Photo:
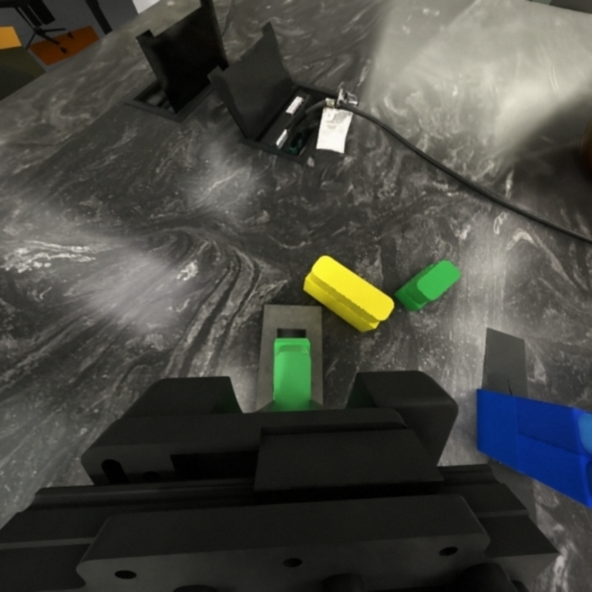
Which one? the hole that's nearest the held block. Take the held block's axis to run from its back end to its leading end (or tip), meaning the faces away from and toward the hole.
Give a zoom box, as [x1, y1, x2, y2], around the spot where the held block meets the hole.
[190, 300, 350, 460]
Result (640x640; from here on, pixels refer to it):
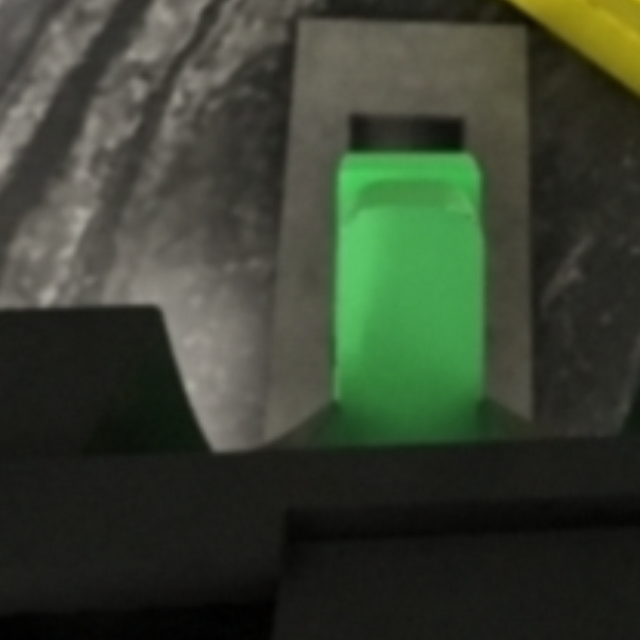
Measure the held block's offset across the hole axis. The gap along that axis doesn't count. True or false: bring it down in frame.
False
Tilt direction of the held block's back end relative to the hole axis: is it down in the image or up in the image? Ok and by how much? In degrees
Down, 16°
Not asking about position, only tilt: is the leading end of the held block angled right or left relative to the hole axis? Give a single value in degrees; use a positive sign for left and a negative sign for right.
1
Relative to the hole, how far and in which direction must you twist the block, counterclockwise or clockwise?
Twist it 2° clockwise.
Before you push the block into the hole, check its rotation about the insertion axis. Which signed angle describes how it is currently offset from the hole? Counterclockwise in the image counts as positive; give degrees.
+2°
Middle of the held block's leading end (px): (406, 282)
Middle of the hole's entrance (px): (402, 236)
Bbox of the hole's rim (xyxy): [331, 112, 466, 373]
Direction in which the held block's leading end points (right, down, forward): [-0.05, 0.03, 1.00]
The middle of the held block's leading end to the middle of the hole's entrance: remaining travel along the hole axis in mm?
Unclear when looking along the axis: probably 0 to 21 mm. A look from the side would settle it.
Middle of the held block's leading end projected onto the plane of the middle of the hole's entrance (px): (406, 276)
